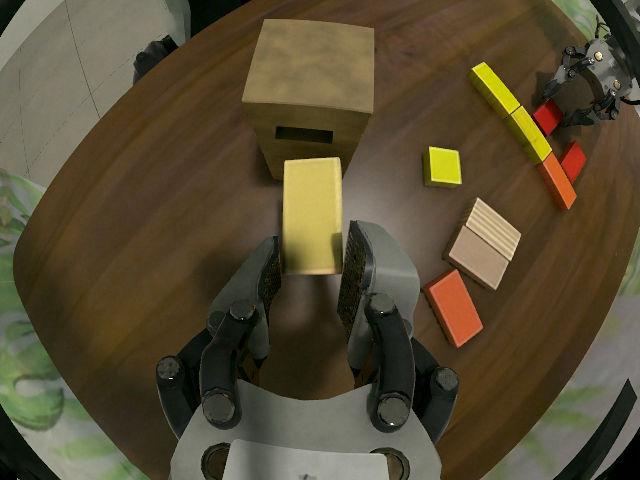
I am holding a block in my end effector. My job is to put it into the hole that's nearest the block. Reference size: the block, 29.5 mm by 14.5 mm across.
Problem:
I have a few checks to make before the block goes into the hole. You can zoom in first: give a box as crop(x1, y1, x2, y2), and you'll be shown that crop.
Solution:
crop(240, 100, 460, 320)
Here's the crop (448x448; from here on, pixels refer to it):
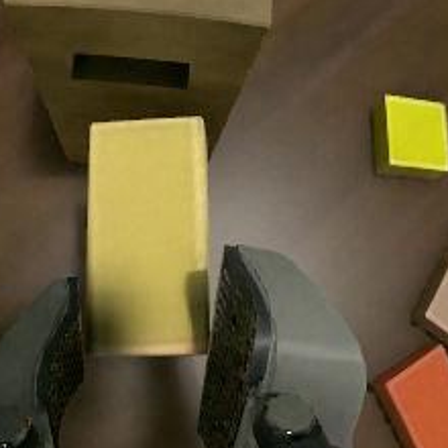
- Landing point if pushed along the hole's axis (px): [152, 99]
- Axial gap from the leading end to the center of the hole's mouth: 8.8 mm
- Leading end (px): [149, 128]

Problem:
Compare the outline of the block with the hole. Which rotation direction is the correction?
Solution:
Clockwise

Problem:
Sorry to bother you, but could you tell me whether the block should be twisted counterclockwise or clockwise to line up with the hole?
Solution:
Clockwise
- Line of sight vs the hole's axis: 65°
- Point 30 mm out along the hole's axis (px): [114, 188]

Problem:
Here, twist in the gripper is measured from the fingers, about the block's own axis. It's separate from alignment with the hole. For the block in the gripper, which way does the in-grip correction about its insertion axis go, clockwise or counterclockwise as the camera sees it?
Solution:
clockwise
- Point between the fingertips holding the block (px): [147, 287]
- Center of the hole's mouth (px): [128, 71]
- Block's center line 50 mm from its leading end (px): [149, 316]

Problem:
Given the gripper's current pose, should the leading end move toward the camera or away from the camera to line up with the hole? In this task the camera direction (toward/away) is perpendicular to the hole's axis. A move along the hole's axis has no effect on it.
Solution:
Toward

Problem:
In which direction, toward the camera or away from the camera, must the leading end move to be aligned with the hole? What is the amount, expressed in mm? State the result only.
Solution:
Toward, 16.5 mm

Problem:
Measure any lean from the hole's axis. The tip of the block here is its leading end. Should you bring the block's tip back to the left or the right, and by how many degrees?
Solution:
The right, 5°

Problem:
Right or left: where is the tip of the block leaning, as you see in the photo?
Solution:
left

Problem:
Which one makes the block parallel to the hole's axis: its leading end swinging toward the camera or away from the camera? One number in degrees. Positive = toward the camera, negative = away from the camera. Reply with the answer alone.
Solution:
4
